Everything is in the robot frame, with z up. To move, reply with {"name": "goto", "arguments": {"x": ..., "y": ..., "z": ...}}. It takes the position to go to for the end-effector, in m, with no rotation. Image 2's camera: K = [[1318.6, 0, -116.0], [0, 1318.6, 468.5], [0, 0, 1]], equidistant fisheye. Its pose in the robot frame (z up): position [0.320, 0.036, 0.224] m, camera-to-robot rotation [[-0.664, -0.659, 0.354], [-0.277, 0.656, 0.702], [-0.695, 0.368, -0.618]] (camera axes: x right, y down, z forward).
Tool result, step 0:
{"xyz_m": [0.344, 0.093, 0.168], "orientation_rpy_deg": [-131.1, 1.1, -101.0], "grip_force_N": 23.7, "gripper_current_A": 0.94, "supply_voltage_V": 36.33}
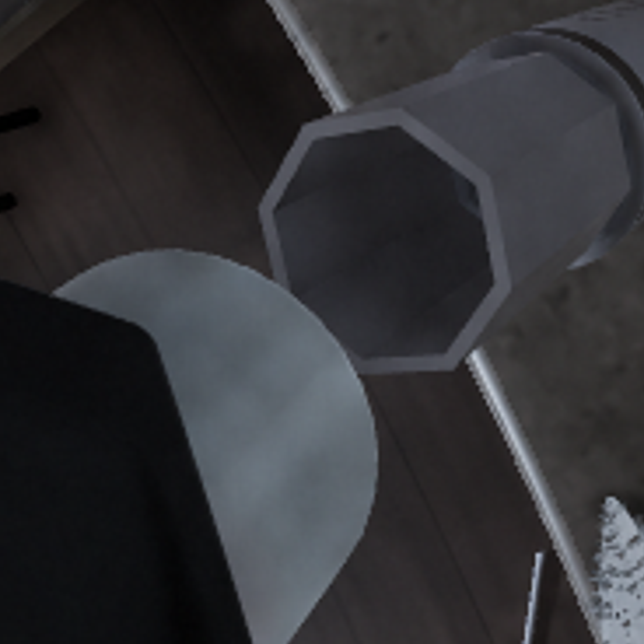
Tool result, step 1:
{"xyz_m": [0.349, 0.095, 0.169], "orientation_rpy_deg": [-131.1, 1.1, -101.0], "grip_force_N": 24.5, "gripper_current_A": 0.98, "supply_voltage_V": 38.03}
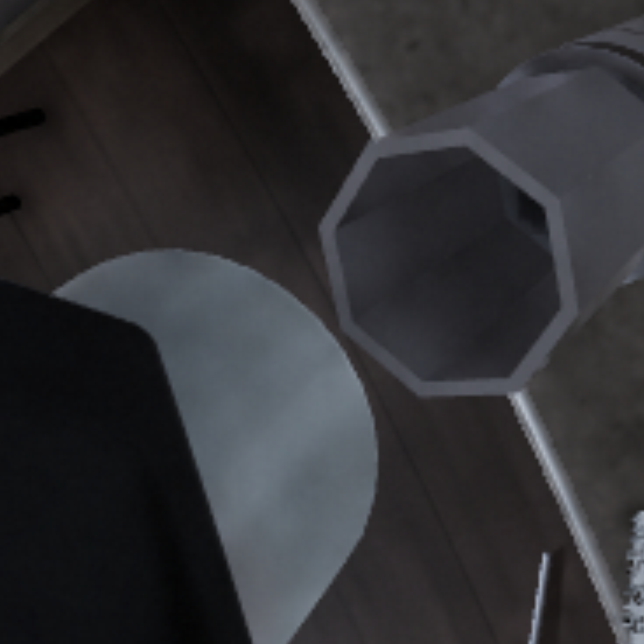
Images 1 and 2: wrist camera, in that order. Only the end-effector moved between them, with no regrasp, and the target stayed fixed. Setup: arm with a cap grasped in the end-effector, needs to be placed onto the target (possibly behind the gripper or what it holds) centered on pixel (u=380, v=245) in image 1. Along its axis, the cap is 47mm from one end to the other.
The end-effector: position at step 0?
[0.344, 0.093, 0.168]

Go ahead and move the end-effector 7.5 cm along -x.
{"name": "goto", "arguments": {"x": 0.274, "y": 0.095, "z": 0.169}}
